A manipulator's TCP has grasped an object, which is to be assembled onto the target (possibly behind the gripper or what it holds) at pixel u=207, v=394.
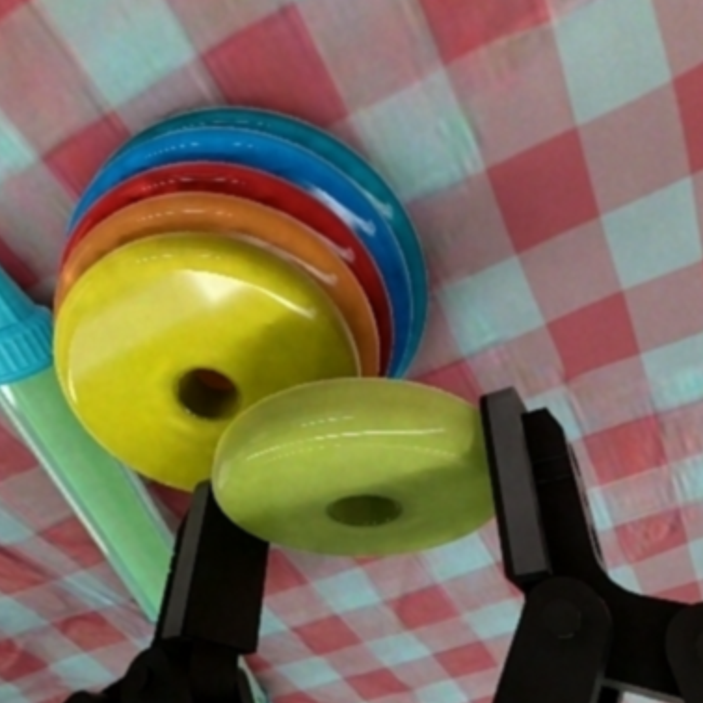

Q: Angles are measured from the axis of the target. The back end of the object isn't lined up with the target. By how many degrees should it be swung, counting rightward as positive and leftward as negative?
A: -7°
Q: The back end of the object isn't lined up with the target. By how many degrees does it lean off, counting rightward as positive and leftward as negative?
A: +7°
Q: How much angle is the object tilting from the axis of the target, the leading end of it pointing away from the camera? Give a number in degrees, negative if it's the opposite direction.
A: -19
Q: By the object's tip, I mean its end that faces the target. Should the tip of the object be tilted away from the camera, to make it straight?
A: Yes
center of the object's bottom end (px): (364, 455)
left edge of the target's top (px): (53, 357)
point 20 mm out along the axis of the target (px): (182, 444)
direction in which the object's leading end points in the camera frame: [-0.03, -0.80, 0.60]
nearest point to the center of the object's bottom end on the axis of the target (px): (189, 430)
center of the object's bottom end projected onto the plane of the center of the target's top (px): (366, 418)
